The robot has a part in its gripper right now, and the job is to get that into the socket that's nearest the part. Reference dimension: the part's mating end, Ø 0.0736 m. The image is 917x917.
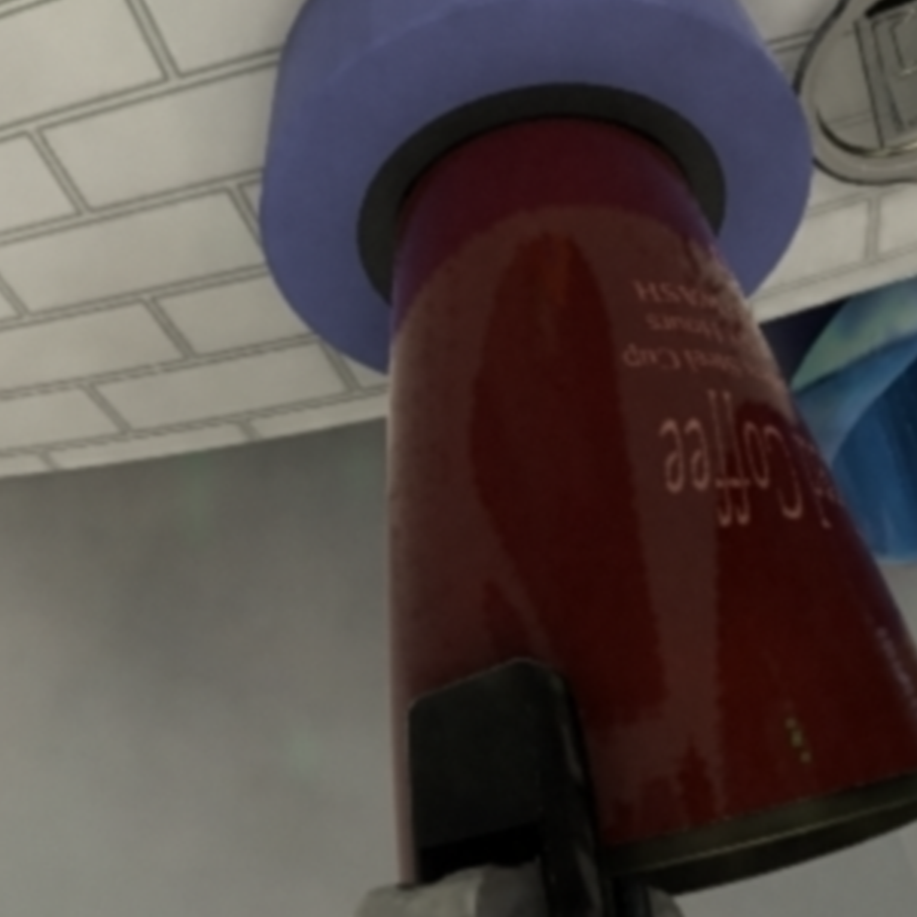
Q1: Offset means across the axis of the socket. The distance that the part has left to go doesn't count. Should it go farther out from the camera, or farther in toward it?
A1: Farther out from the camera, 6 mm.

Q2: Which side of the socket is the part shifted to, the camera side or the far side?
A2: The camera side, 6 mm.

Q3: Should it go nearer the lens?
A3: No
